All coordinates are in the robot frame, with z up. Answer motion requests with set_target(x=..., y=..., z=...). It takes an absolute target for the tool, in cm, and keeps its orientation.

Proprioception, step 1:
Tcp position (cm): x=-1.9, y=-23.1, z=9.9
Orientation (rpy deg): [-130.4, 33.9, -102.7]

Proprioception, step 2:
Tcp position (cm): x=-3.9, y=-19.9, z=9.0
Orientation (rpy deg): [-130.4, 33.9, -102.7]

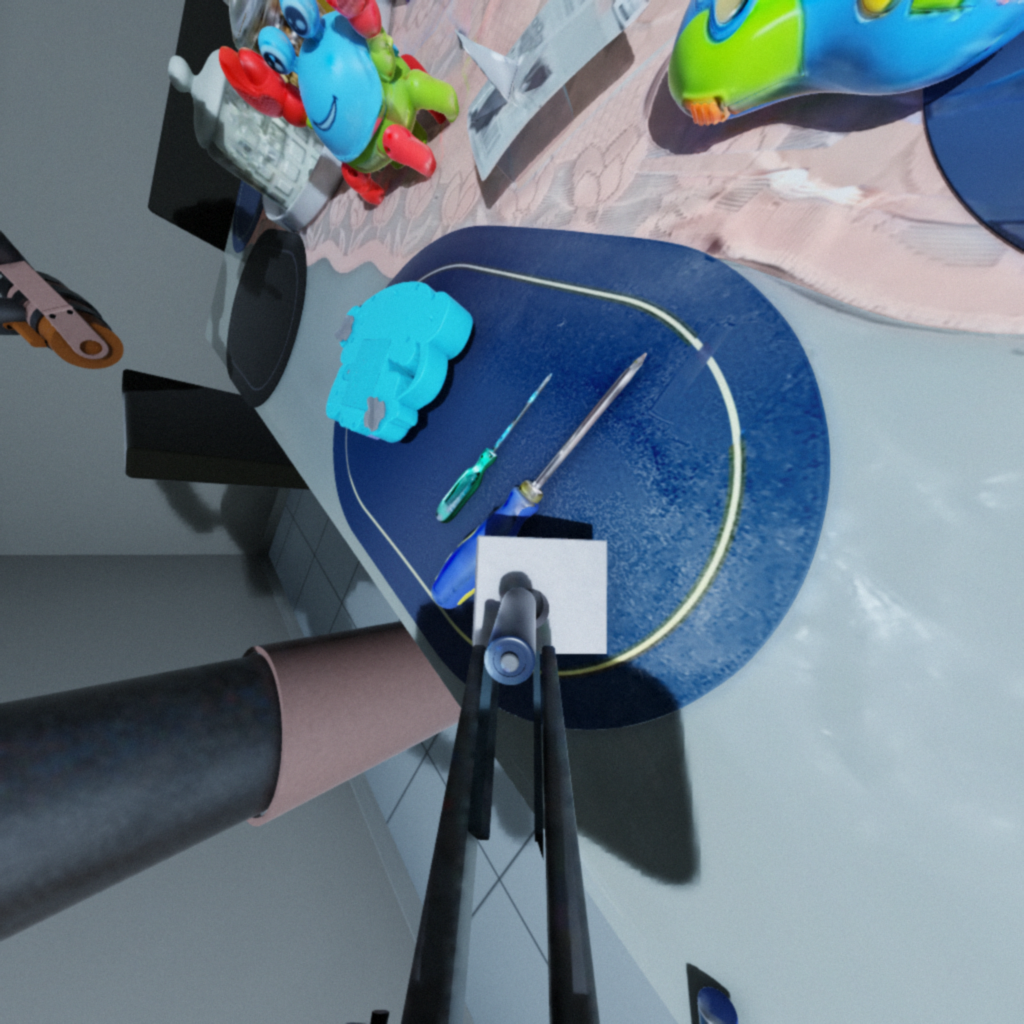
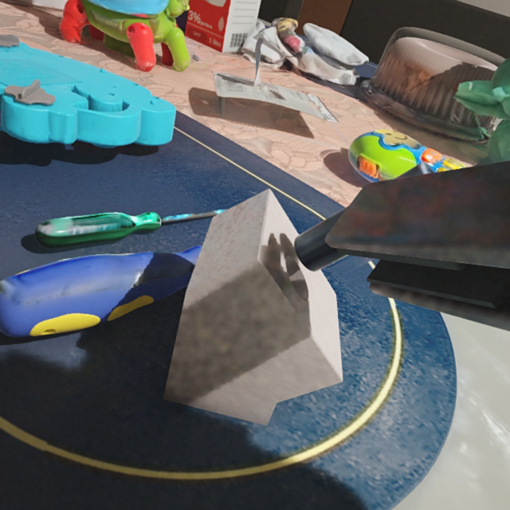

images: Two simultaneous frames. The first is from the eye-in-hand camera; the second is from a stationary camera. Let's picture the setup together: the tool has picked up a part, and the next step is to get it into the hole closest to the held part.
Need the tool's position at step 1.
x=-1.9, y=-23.1, z=9.9
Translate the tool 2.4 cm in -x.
set_target(x=-6.3, y=-19.9, z=9.0)
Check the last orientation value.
[-130.4, 33.9, -102.7]
